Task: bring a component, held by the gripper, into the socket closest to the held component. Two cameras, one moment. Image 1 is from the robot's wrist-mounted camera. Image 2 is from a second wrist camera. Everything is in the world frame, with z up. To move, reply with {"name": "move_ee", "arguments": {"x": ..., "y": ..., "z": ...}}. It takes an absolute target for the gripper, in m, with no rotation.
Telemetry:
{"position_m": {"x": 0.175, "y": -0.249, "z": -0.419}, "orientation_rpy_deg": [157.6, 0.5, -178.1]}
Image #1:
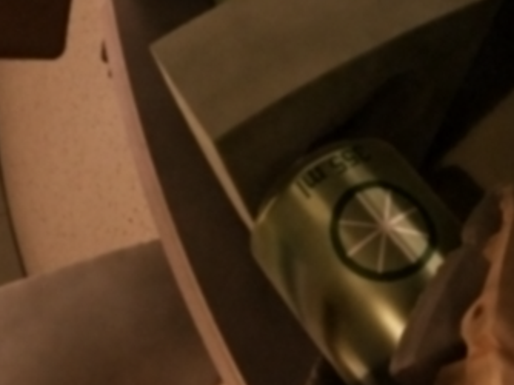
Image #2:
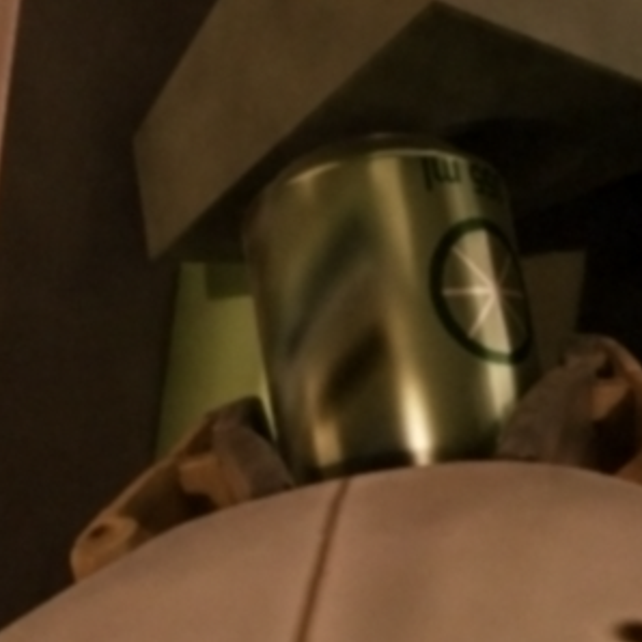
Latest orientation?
[157.6, 0.5, -178.1]
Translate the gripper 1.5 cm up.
{"name": "move_ee", "arguments": {"x": 0.175, "y": -0.249, "z": -0.404}}
